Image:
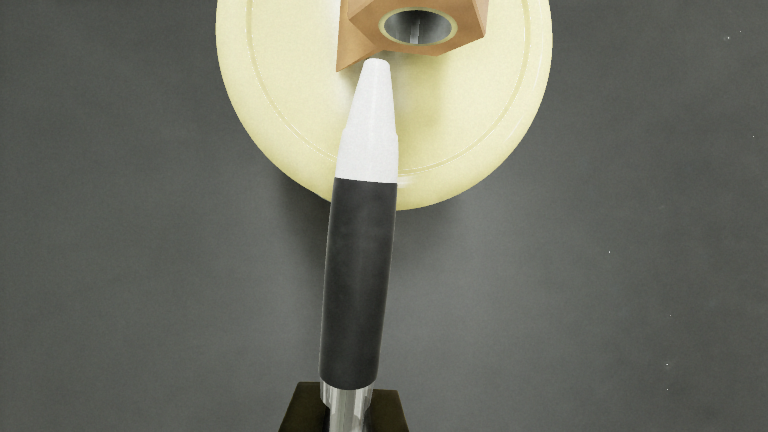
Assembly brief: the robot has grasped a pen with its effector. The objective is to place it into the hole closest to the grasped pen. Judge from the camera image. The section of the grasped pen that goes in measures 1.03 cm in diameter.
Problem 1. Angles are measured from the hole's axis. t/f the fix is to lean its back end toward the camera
true

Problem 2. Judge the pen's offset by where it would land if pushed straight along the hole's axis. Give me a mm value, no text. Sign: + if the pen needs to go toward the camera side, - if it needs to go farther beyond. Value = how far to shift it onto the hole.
-2.7

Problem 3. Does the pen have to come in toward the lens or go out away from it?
out

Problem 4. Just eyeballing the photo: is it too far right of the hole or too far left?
It's too far left.
